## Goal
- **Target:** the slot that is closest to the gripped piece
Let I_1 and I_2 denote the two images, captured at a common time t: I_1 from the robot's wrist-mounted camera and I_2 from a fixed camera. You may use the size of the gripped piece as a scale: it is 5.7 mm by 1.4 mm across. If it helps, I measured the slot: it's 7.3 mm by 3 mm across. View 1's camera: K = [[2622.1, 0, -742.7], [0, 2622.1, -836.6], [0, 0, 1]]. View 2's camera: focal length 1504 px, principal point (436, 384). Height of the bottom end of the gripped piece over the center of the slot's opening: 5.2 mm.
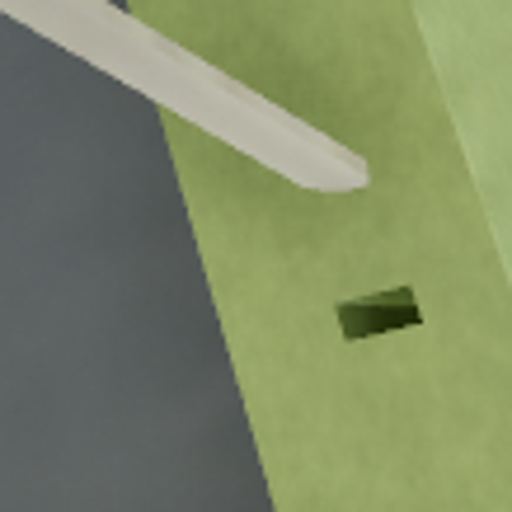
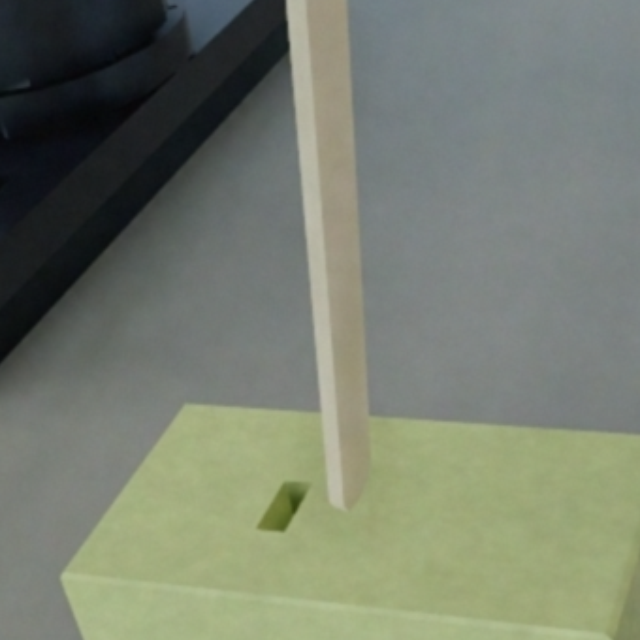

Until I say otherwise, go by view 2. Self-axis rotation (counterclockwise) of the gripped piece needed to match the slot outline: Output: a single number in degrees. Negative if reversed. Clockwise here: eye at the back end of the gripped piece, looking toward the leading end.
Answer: 6
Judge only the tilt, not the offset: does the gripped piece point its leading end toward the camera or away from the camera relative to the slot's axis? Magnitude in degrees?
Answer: 13 degrees away
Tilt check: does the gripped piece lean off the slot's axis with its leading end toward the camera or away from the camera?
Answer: away
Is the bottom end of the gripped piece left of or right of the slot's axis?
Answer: right
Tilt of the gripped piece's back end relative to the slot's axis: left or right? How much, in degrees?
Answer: 5 degrees right
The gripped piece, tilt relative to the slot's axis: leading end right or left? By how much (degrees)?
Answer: 5 degrees left
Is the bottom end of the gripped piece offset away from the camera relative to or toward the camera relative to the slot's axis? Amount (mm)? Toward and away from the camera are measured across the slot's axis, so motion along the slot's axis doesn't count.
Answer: 8.1 mm toward
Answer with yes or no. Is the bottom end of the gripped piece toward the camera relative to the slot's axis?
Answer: yes
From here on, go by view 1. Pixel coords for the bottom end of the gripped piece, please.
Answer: (347, 181)
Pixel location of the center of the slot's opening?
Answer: (377, 313)
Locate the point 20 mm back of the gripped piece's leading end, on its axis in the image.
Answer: (228, 110)
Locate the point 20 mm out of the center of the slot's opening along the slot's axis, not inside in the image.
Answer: (240, 309)
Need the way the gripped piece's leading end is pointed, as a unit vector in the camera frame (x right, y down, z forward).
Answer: [0.69, 0.49, 0.53]
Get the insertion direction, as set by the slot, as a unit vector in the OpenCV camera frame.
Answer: [0.78, 0.26, 0.56]
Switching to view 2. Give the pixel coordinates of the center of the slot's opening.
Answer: (284, 505)
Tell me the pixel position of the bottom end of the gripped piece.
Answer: (351, 498)
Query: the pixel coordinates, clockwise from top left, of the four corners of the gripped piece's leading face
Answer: (355, 476), (370, 481), (347, 520), (332, 515)
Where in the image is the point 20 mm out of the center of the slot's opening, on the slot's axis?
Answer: (238, 328)
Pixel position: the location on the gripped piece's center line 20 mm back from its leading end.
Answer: (340, 335)
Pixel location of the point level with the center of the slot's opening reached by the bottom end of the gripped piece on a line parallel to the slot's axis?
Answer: (361, 542)
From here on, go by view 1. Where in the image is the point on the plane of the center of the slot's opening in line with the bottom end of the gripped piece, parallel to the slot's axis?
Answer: (381, 184)
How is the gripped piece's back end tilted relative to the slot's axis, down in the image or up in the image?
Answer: up
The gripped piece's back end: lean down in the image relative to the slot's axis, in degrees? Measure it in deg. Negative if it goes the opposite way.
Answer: -13
